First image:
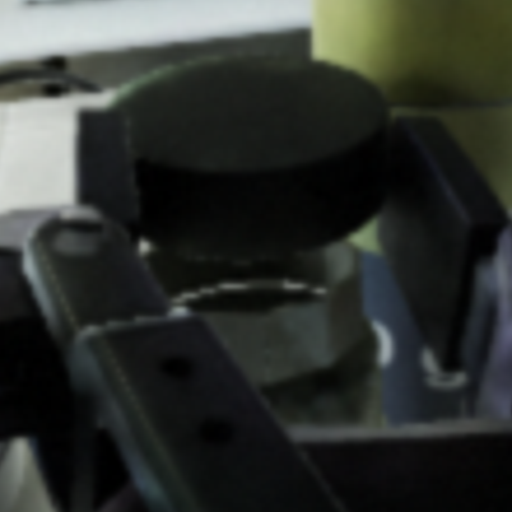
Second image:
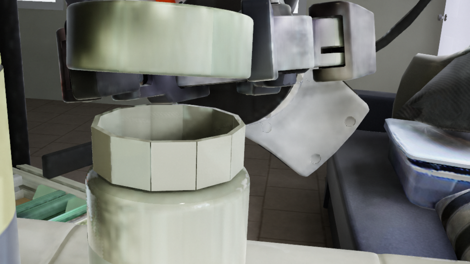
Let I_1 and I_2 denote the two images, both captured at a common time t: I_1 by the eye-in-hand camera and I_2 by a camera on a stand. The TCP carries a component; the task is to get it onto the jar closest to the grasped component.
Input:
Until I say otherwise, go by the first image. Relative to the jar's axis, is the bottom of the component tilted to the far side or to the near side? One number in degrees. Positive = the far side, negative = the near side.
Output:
8.9
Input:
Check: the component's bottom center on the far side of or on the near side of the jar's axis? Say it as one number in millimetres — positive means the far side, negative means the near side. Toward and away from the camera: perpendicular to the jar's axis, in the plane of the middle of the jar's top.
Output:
2
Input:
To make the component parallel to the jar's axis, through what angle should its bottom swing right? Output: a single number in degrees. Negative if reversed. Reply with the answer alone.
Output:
1.2
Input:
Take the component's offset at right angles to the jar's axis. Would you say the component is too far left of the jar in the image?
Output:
No
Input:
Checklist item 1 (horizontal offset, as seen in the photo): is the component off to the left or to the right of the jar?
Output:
Right
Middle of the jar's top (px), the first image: (244, 264)
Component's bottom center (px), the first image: (248, 189)
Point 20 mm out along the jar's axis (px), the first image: (234, 144)
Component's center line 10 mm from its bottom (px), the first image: (245, 131)
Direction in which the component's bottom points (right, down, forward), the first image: [0.11, 0.91, 0.40]
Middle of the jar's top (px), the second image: (169, 120)
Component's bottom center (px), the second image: (160, 73)
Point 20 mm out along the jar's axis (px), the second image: (169, 40)
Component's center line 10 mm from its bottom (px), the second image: (162, 32)
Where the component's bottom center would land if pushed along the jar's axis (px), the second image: (160, 121)
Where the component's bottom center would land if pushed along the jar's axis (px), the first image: (253, 259)
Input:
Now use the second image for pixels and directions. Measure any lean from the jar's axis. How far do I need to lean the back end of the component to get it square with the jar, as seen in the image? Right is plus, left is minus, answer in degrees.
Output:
-2.1°
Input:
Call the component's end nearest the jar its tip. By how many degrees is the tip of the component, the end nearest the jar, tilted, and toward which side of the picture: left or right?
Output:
2.1° to the left
